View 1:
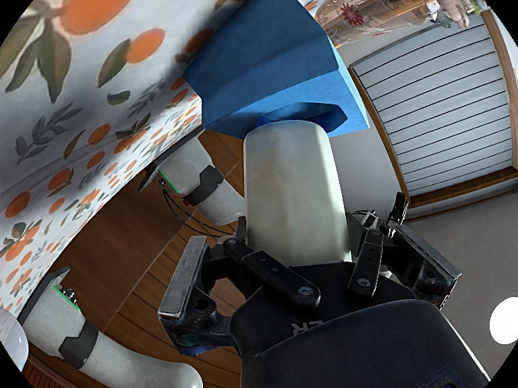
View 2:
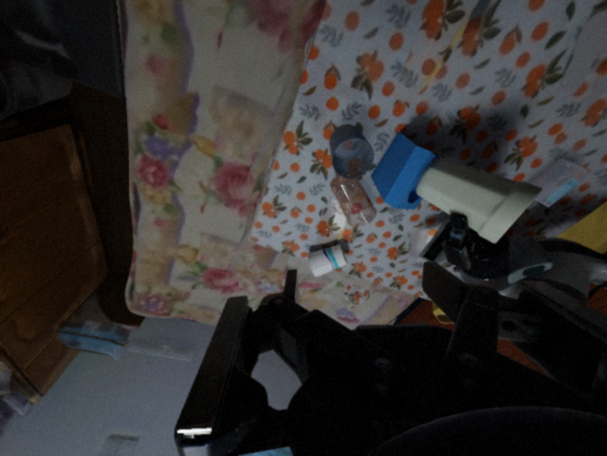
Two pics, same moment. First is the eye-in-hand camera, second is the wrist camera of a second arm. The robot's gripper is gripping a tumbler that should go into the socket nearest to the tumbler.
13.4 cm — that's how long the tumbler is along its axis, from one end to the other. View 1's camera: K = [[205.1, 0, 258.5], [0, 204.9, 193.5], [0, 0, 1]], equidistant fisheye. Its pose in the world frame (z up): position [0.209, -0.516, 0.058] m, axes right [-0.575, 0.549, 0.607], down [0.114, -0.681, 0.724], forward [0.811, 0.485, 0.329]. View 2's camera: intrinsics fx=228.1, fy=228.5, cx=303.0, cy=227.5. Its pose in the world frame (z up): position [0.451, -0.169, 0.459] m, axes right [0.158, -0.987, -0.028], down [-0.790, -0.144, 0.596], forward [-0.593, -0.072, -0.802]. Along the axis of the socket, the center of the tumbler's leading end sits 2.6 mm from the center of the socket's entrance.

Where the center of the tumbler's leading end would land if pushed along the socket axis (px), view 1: [283, 132]
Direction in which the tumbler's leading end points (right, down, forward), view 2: [-0.62, -0.55, 0.56]
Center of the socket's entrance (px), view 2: [421, 185]
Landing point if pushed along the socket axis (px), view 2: [426, 176]
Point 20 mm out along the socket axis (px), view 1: [304, 149]
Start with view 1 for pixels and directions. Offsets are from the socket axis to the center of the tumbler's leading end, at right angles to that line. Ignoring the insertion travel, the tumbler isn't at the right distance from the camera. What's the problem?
It's too far from the camera.
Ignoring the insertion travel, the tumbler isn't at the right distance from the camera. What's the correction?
Bring it closer to the camera.
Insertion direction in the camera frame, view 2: [-0.63, -0.54, 0.56]
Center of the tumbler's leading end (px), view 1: [284, 135]
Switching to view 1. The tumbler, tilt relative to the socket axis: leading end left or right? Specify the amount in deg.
0°
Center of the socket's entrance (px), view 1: [301, 124]
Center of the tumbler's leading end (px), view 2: [427, 176]
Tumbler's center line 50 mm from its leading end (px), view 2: [457, 190]
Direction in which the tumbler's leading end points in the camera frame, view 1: [-0.10, -0.99, 0.07]
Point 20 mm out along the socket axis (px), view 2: [431, 191]
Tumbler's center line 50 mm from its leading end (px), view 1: [291, 196]
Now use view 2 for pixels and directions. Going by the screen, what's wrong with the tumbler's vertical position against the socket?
It's high
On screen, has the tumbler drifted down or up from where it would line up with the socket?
Up
